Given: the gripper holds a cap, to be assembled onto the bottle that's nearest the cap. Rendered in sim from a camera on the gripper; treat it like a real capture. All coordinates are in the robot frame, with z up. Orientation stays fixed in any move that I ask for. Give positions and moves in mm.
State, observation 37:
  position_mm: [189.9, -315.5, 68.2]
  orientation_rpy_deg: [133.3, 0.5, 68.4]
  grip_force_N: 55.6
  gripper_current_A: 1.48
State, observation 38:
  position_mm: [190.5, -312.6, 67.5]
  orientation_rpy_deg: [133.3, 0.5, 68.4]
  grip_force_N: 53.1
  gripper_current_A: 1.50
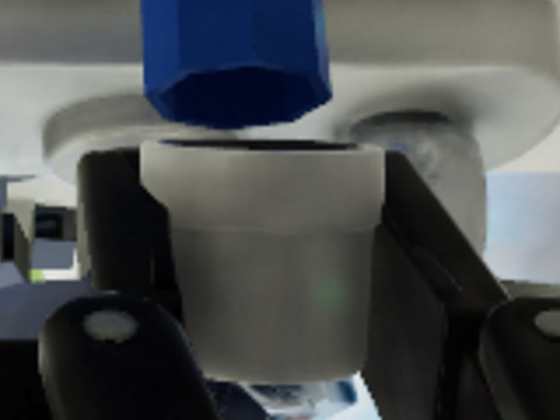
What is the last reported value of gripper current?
1.50 A
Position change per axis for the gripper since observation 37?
[0.6, 2.9, -0.7]
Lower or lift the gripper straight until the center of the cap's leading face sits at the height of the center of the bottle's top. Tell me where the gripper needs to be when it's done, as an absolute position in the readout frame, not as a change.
[190.5, -312.6, 62.2]
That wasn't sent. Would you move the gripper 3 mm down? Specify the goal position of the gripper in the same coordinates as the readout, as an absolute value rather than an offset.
[190.5, -312.6, 64.5]
